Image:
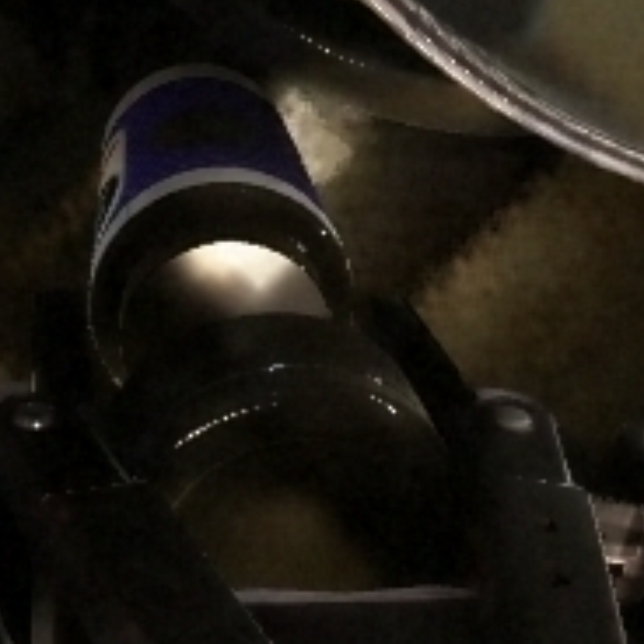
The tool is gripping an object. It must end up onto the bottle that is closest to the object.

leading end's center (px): x=257, y=460
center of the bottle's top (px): x=227, y=342
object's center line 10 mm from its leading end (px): x=272, y=506
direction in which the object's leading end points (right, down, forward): [-0.04, -0.45, 0.89]
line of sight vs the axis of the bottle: 27°
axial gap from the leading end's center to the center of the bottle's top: 34 mm
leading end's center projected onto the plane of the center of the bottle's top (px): x=238, y=342
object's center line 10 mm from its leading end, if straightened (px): x=264, y=505
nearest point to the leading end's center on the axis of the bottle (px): x=245, y=461
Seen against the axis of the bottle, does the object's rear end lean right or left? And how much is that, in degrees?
5° right
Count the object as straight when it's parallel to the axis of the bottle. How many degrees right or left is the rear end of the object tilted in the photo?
5° right.
